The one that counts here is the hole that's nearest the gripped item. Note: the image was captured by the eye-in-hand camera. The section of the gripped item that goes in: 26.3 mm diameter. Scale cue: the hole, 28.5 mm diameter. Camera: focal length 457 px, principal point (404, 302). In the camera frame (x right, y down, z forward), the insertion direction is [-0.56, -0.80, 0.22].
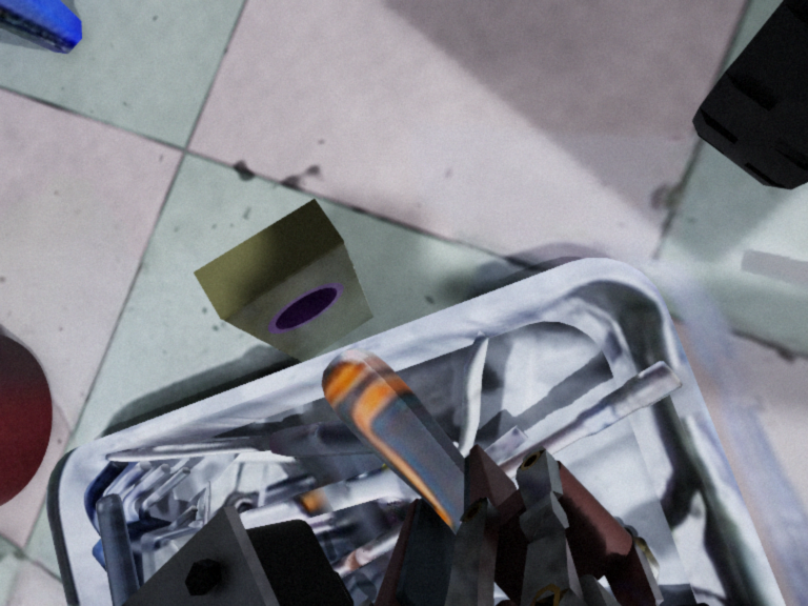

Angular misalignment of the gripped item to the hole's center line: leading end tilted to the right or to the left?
Left
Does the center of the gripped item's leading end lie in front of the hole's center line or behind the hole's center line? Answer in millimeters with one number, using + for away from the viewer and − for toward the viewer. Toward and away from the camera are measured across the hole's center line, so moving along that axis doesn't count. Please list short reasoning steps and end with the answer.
Leading end at (334, 358), hole at (307, 308)
Gap along the axis ≈ 24.4 mm
Pushed straight in, it lands at (303, 309)
Its miss has a component of 1.1 px toward the viewer
Scale that way ≈ 0.79 px/mm
Offset = 1.1 / 0.79 = 1.4 mm
=> -1.4
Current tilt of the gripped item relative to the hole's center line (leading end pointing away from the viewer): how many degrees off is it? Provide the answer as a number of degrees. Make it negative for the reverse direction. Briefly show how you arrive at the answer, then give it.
If it were straight, the gripped item would be seen about 78° from end-on
It's seen about 83° from end-on
Its tail end leans 83 - 78 = 5° away from the viewer, so its leading end points toward the viewer
=> -5
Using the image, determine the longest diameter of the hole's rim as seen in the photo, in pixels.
71
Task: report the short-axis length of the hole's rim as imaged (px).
22
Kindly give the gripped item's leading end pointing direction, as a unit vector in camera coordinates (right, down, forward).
[-0.69, -0.72, 0.11]
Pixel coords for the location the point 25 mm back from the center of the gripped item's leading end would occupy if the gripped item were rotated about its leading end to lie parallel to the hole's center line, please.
(369, 412)
